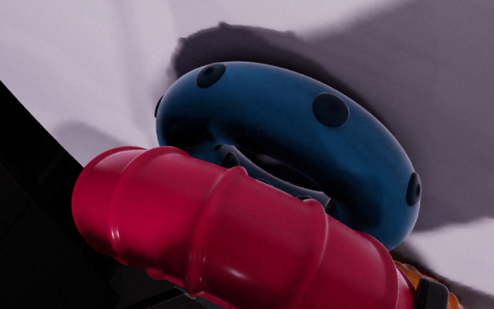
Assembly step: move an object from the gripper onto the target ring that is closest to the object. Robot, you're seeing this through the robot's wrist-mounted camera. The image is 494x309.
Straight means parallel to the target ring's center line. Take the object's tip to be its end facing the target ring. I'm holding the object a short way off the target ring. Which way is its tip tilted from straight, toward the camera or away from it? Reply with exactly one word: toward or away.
toward
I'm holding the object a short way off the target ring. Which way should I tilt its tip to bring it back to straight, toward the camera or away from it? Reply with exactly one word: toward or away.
away
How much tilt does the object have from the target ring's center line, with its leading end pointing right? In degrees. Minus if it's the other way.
-3
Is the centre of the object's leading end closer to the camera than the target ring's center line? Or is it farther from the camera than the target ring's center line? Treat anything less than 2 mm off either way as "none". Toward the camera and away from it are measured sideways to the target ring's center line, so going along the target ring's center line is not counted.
closer
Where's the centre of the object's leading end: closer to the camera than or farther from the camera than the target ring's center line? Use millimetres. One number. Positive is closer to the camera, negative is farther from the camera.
20.4
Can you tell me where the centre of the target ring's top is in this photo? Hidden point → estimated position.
(261, 203)
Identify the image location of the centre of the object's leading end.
(256, 213)
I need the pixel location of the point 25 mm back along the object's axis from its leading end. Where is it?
(220, 299)
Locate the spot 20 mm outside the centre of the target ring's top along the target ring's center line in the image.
(234, 256)
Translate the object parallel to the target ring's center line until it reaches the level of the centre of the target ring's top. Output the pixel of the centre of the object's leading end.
(273, 181)
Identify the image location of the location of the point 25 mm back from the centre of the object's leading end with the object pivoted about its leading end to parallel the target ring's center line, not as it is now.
(215, 295)
